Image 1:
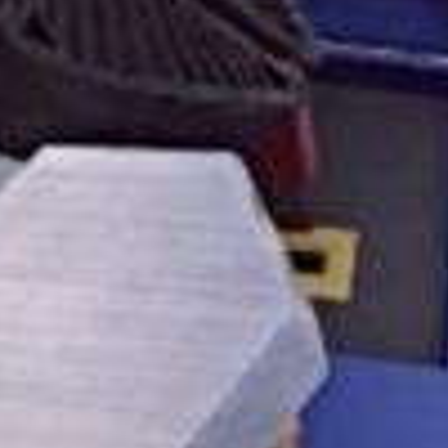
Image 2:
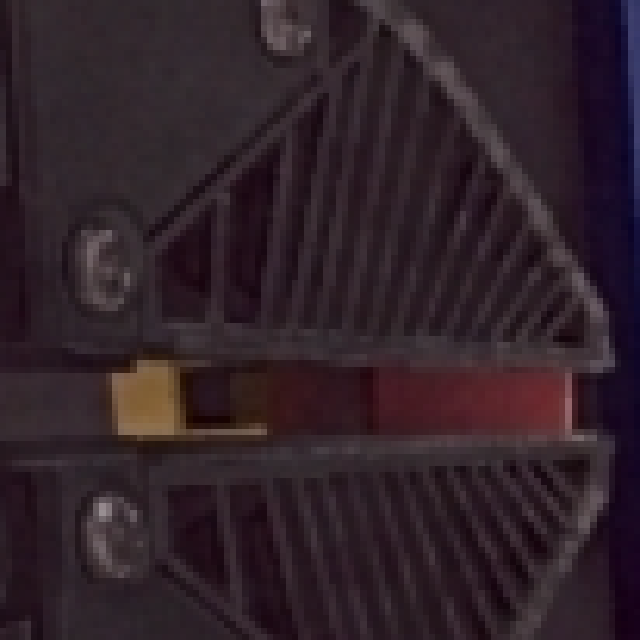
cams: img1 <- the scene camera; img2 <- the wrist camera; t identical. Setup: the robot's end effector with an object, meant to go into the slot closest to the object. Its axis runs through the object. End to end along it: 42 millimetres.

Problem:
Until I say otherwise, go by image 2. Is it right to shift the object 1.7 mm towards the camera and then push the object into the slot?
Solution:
Not yet. That move goes the wrong way. Tilt the object's back end 7° away from the camera, pivoting on its leading end. Roll it 5° counterclockwise, as seen from its back end. Shift the object 1.7 mm away from the camera. Then push it straight in.
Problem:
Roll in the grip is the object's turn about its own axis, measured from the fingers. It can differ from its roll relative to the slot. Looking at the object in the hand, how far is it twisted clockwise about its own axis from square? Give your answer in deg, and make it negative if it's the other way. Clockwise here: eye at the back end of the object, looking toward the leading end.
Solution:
1
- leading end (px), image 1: (286, 224)
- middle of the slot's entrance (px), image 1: (296, 258)
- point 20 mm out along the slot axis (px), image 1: (292, 207)
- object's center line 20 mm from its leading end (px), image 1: (271, 160)
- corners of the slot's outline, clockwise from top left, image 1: (266, 240), (330, 247), (326, 276), (261, 269)
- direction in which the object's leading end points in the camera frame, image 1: [0.04, 0.48, 0.87]
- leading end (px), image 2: (298, 398)
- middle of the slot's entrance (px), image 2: (258, 396)
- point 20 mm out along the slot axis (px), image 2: (355, 408)
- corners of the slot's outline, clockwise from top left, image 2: (173, 359), (332, 350), (339, 431), (182, 443)
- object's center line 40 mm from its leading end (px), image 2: (464, 403)
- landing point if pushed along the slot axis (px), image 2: (240, 391)
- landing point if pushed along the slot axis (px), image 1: (289, 255)
